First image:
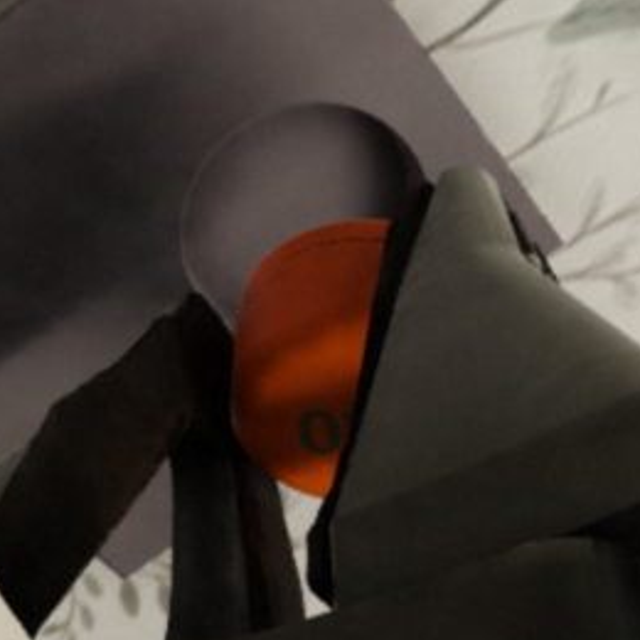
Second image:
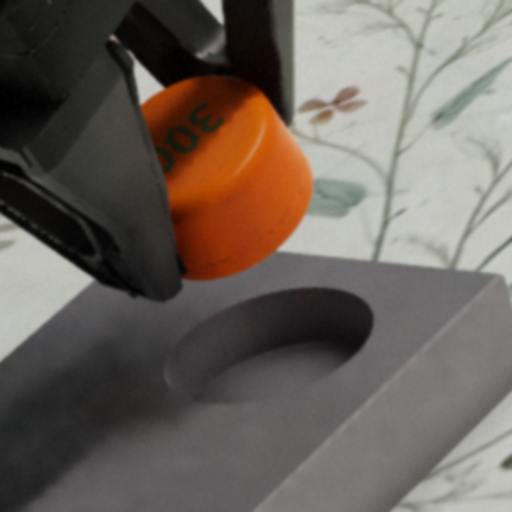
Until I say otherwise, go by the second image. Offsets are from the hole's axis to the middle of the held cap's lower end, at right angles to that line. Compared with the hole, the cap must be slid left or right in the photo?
Left
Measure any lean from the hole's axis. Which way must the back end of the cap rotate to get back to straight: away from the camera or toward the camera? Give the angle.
Away from the camera, 18°
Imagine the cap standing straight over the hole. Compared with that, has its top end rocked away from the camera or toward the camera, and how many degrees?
Toward the camera, 18 degrees.
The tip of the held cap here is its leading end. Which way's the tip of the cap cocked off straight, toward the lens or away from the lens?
Away
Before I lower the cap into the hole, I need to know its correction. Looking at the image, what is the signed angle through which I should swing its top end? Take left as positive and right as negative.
-12°
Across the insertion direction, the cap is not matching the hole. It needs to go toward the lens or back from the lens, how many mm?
Back from the lens, 2.1 mm.
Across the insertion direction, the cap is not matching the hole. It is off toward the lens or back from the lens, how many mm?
Toward the lens, 2.1 mm.
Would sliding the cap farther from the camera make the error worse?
No
